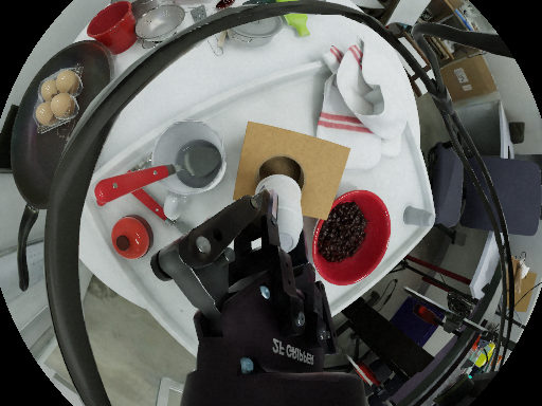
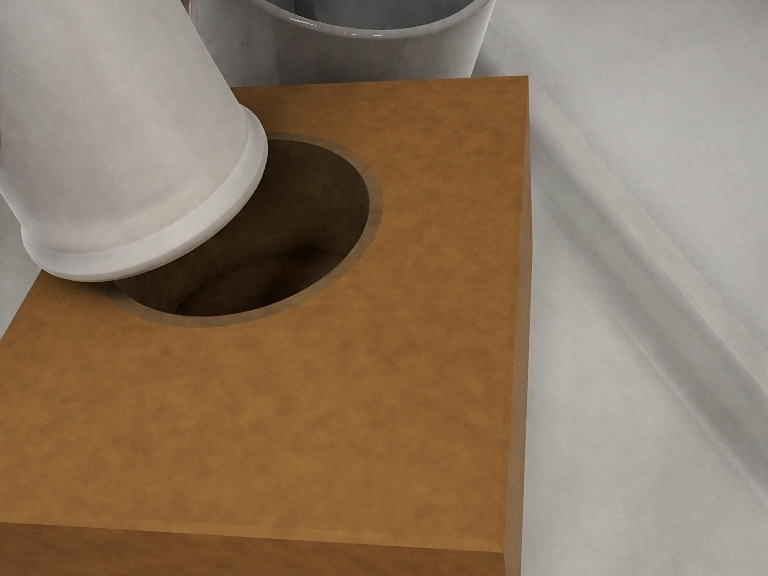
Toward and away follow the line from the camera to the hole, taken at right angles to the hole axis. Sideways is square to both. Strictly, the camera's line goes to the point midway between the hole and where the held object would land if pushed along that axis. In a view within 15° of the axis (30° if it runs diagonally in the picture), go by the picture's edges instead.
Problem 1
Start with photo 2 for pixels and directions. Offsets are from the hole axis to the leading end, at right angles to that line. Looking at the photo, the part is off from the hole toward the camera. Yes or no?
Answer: No
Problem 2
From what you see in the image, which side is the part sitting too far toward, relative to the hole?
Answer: The left
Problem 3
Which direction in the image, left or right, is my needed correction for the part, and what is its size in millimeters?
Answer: Right, 13.1 mm
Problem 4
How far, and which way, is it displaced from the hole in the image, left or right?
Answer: 13.1 mm left
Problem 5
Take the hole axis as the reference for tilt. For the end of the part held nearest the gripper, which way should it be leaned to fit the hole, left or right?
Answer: right
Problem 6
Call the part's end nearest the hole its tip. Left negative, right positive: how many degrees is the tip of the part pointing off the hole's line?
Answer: 8°
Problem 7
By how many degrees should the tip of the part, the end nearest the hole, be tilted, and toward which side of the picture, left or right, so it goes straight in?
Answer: 8° to the left
